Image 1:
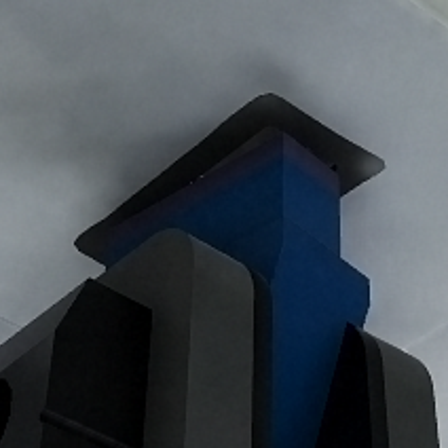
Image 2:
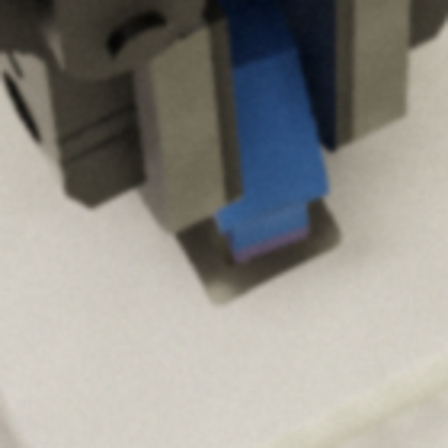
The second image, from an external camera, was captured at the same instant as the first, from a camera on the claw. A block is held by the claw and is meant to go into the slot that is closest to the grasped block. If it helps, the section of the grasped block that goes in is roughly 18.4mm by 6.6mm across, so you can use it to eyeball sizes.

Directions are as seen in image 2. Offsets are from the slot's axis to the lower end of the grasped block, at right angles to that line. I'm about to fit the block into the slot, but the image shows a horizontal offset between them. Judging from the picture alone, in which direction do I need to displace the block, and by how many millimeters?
Left, 2 mm.

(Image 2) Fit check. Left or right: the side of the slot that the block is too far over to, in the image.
Right

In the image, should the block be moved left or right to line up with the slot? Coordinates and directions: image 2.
Left

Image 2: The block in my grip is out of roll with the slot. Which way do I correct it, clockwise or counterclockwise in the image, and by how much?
Counterclockwise, by 6.8°.

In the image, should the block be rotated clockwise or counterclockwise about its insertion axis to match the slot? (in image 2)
counterclockwise

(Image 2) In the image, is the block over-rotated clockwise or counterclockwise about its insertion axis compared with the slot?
clockwise

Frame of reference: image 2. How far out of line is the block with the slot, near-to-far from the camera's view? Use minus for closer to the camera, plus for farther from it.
-1 mm

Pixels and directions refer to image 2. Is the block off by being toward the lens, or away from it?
Toward the lens, 1 mm.

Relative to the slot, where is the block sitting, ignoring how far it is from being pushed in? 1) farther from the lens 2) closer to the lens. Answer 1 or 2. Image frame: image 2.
2
